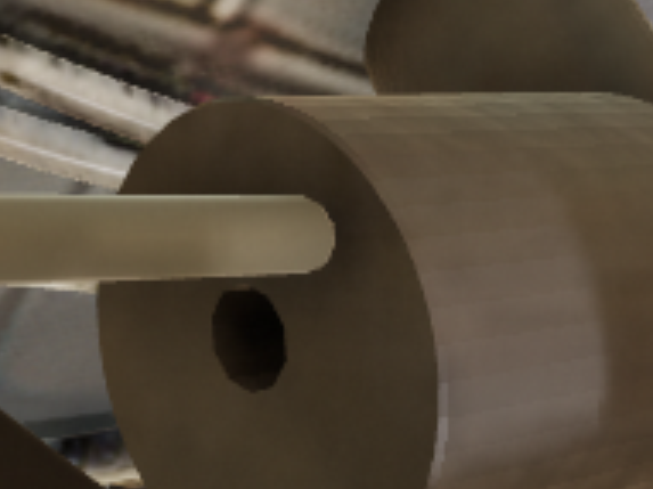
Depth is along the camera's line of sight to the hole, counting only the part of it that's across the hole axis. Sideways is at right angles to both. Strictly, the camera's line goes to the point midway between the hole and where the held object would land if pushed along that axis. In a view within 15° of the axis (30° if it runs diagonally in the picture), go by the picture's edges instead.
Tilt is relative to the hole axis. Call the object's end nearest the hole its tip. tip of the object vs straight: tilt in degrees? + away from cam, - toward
-2°
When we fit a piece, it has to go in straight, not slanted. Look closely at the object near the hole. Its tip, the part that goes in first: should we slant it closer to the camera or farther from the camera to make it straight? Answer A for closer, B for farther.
B
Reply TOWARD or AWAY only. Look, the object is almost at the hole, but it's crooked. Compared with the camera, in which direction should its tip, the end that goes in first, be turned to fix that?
AWAY
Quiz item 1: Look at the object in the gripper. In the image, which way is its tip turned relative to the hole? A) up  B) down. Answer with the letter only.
B
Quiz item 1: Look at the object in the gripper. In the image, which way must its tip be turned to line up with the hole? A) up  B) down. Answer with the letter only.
A
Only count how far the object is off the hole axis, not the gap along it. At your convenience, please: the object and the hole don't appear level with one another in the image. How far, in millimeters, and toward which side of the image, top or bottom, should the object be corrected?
Toward the bottom, 6.8 mm
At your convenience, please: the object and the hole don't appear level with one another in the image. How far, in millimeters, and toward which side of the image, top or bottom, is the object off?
Toward the top, 6.8 mm
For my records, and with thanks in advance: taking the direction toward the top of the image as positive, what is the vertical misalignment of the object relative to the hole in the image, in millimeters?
+6.8 mm
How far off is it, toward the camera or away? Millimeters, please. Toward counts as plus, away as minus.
+10.1 mm
